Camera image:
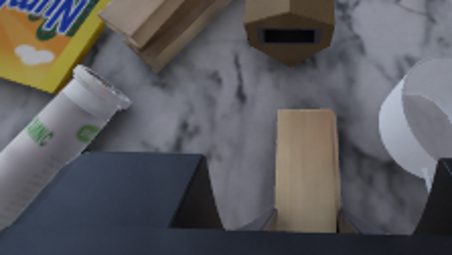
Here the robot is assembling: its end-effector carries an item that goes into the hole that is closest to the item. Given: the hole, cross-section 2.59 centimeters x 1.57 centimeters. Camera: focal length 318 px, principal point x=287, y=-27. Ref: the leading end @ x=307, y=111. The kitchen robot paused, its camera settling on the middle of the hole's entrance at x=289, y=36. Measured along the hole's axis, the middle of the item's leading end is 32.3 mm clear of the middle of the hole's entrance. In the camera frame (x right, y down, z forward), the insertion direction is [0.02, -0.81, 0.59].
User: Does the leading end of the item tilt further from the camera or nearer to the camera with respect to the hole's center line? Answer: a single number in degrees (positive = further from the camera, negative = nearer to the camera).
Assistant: -4
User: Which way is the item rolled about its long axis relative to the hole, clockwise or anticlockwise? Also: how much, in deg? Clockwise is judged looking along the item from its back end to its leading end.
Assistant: Anticlockwise, 15°
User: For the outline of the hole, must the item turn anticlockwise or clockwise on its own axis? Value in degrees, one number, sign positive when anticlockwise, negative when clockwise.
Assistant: -15
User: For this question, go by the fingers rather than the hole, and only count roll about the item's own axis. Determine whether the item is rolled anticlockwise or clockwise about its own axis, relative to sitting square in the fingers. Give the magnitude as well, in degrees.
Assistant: Anticlockwise, 13°
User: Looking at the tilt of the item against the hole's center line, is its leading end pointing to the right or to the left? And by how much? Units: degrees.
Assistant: 0°
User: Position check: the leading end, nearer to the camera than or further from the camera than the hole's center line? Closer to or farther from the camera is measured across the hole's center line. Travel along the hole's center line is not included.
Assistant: Further
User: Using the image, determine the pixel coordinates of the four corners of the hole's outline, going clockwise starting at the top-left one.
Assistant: x=262, y=29, x=316, y=29, x=314, y=43, x=264, y=42
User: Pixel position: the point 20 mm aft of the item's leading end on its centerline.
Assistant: x=308, y=161
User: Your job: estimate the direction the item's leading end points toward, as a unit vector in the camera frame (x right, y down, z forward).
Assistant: [0.02, -0.85, 0.52]
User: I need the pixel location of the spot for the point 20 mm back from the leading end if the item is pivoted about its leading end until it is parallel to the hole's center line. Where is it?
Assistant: x=308, y=160
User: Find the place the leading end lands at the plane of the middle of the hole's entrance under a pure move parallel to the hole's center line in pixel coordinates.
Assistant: x=306, y=46
